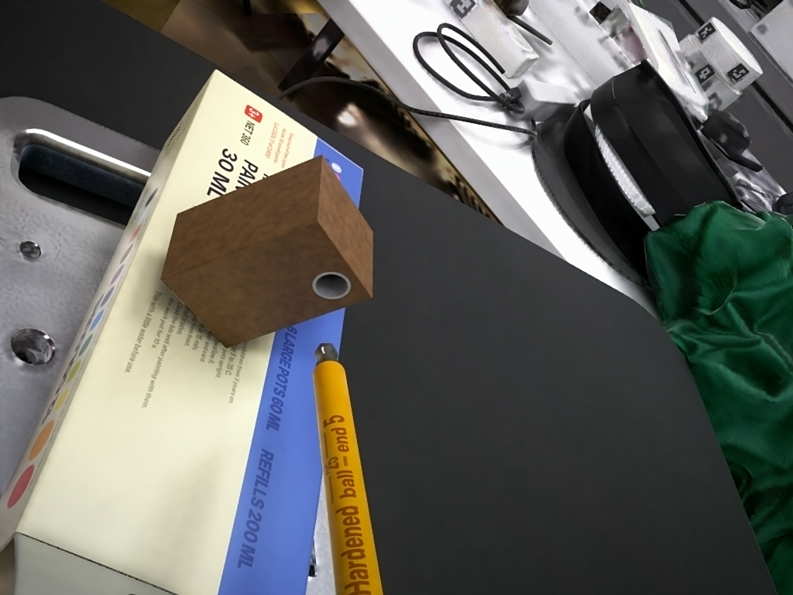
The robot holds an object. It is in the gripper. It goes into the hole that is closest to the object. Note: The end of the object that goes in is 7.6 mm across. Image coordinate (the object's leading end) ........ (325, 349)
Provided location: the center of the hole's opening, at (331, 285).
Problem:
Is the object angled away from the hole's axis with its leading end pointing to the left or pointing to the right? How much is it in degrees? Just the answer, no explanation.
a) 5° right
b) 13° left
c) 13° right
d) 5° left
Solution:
d

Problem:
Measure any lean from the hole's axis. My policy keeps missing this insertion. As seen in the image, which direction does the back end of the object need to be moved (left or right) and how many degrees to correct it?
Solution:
Left, 5 degrees

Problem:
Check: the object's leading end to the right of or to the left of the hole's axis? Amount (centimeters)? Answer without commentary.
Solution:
left, 0.06 cm

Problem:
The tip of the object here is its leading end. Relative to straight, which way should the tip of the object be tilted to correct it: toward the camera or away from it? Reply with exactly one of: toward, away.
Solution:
toward

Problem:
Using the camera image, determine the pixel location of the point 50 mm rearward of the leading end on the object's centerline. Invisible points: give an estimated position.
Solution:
(342, 475)

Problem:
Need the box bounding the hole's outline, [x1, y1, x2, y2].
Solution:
[315, 274, 347, 296]

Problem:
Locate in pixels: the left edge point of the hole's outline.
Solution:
(315, 284)

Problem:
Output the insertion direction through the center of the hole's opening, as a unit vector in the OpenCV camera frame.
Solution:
[-0.02, -0.71, 0.70]

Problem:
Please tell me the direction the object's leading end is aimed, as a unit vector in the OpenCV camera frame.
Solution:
[-0.14, -0.44, 0.89]

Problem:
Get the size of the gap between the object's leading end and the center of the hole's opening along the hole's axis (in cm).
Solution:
2.31 cm

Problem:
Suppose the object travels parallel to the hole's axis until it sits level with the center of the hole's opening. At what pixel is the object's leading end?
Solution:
(329, 284)
